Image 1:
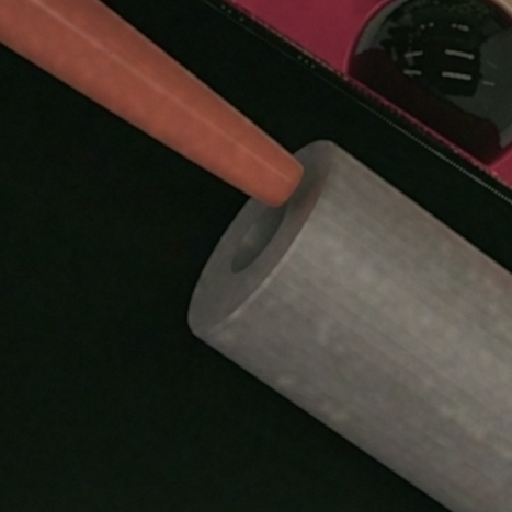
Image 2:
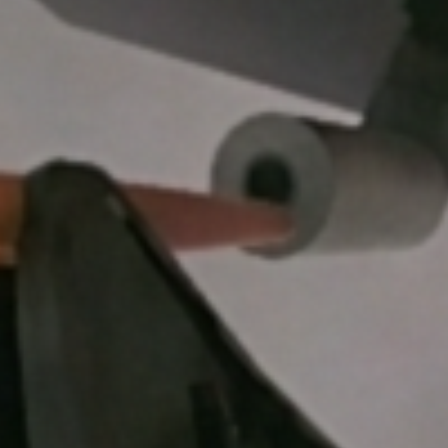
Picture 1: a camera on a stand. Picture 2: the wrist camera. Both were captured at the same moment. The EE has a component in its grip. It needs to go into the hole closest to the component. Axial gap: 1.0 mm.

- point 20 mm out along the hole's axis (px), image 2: (210, 181)
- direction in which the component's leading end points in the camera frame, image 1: [0.76, 0.54, 0.36]
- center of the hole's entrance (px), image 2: (268, 184)

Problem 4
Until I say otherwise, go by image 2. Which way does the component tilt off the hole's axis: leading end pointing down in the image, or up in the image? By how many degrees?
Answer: 1 degree down

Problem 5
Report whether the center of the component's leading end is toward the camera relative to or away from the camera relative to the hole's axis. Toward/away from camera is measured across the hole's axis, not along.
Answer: toward
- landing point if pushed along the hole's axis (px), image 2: (286, 223)
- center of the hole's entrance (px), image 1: (259, 235)
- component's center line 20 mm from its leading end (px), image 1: (161, 97)
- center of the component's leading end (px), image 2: (283, 223)
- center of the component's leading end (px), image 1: (294, 191)
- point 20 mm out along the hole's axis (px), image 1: (128, 142)
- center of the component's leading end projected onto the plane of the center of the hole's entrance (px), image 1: (300, 195)
